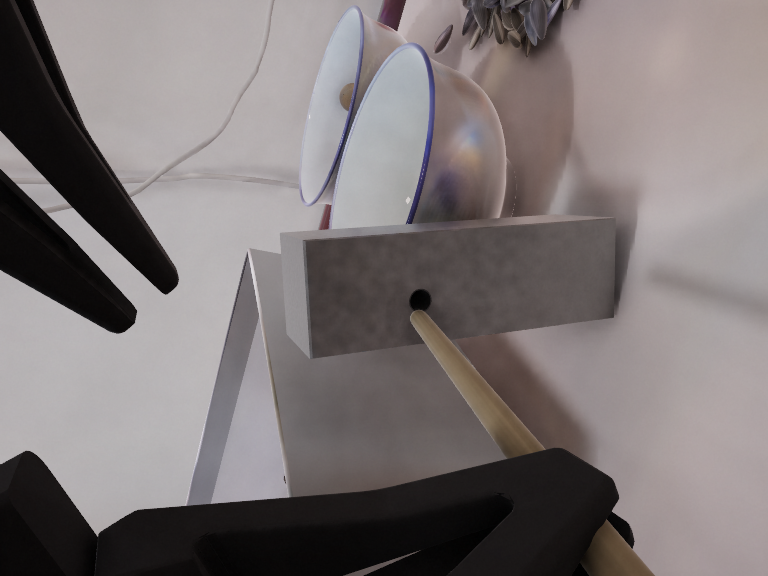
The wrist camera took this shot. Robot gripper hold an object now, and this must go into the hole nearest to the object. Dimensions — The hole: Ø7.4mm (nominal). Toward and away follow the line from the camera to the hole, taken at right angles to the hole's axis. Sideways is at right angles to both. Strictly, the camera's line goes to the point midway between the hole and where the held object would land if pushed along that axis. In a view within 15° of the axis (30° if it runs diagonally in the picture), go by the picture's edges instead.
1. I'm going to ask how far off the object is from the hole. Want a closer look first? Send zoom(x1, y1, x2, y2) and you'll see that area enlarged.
zoom(350, 240, 480, 370)
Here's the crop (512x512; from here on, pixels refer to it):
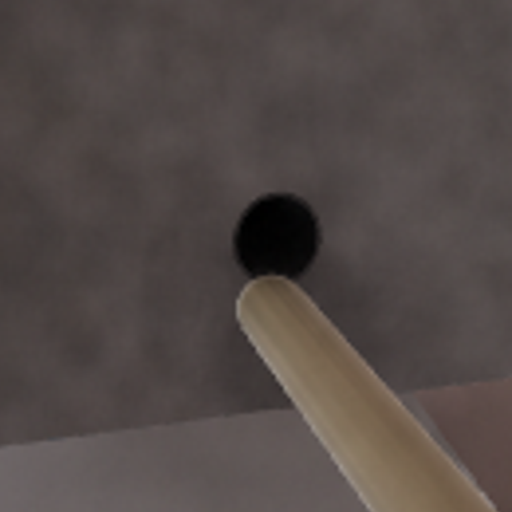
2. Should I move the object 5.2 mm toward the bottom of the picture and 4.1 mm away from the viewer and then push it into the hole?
No. That move goes the wrong way. Tilt the object's tail end 10° toward the top of the picture and 6° away from the viewer, pivoting on its leading end. Shift the object 5.2 mm toward the top of the picture and 4.1 mm away from the viewer. Then guide it straight in.
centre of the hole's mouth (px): (277,239)
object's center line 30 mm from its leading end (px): (368,432)
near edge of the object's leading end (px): (237,289)
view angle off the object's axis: 22°
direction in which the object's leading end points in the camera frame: [-0.19, -0.26, 0.95]
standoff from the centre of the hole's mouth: 11.6 mm
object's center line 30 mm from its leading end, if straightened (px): (434,382)
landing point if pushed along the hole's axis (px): (213,277)
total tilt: 11°
